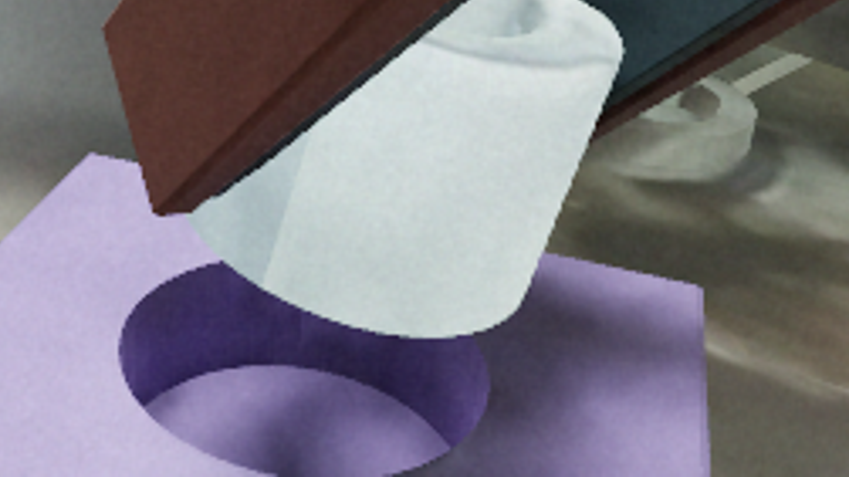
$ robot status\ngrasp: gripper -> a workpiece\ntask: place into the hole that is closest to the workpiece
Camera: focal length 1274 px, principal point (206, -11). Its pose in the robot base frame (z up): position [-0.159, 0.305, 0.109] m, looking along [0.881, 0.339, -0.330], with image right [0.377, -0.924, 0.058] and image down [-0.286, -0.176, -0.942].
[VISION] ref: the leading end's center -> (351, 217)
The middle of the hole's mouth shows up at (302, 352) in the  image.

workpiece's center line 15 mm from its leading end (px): (393, 94)
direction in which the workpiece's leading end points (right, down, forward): [-0.24, 0.90, 0.37]
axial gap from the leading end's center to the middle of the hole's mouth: 17.7 mm
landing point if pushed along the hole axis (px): (335, 359)

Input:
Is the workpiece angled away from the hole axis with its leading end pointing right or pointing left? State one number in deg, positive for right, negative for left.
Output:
-11.0

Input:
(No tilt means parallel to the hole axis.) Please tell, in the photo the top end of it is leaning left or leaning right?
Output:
right

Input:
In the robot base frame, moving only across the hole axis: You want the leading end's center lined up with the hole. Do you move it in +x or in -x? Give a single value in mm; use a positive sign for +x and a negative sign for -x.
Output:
-0.4

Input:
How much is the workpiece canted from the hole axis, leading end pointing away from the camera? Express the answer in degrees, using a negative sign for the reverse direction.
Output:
1.4

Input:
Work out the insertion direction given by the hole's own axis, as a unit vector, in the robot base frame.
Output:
[0.00, 0.00, -1.00]

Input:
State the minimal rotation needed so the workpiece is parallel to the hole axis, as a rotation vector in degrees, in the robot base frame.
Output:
[-11, -1, 0]
